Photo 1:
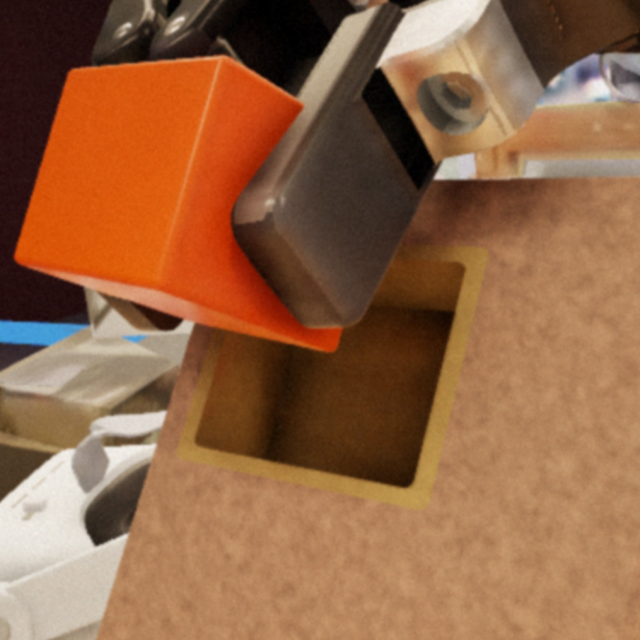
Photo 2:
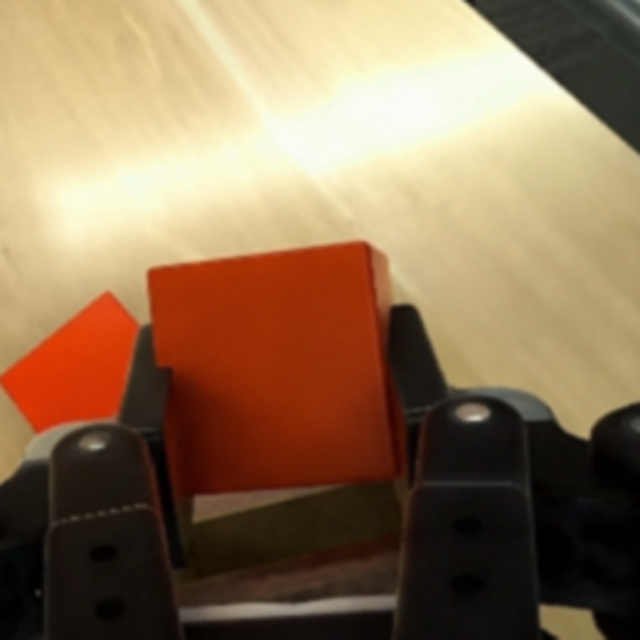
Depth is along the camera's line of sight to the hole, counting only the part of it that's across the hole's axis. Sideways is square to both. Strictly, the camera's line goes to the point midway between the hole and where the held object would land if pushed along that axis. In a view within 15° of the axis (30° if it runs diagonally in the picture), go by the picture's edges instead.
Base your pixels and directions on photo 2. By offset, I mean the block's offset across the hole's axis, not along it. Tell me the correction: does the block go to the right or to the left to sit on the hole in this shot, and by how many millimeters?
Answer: To the left, 4 millimeters

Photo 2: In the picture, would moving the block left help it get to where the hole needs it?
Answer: Yes

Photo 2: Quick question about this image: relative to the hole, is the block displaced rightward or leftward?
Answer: It's displaced rightward.

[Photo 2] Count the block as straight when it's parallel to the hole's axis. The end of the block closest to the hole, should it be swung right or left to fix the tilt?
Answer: It should be swung right.

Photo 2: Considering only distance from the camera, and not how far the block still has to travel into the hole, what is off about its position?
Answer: It is too close to the camera

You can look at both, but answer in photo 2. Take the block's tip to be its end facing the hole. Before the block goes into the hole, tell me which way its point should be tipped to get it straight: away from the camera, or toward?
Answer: Away

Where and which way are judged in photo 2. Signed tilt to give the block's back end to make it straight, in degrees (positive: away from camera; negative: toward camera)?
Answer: -7°
